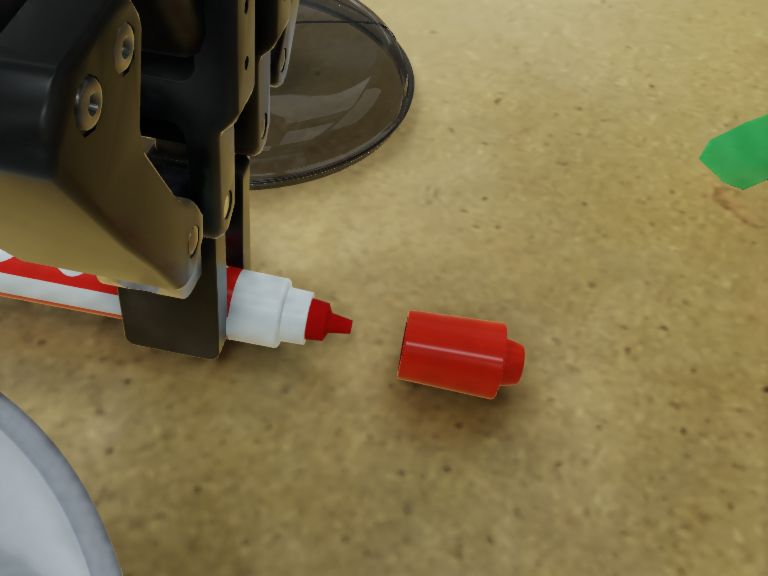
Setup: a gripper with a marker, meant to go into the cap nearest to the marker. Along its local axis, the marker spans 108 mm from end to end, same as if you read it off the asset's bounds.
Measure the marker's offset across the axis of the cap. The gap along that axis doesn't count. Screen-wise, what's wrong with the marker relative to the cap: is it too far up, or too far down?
It's too far up on the screen.
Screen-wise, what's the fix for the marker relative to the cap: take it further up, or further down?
Take it further down on the screen.
